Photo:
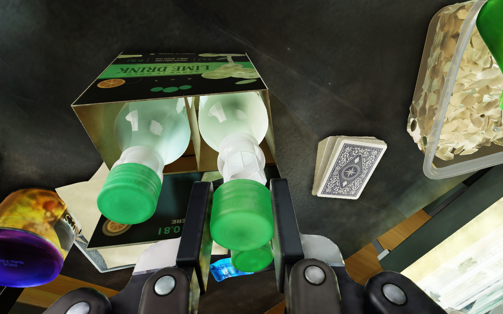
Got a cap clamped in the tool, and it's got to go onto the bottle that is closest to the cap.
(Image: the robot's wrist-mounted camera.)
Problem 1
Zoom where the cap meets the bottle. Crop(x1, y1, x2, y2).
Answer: crop(210, 150, 320, 260)
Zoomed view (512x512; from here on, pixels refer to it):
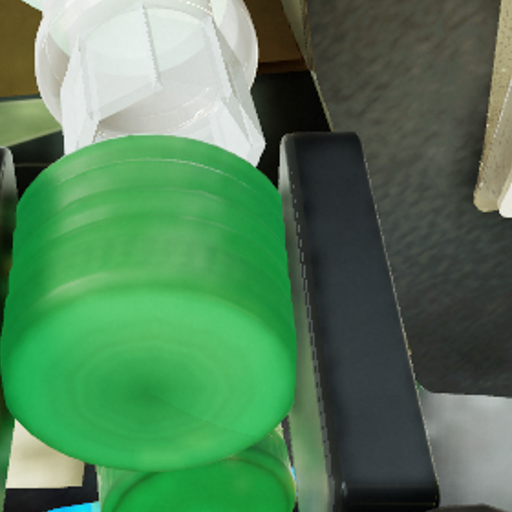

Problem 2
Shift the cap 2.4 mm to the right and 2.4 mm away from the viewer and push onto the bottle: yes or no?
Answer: No. Swing the cap's back end 7° to the right, pivoting on its leading end. Then make that move, and slide it straight on.
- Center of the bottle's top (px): (165, 159)
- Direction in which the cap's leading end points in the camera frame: [-0.02, -0.59, 0.81]
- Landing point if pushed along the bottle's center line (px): (138, 145)
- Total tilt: 7°
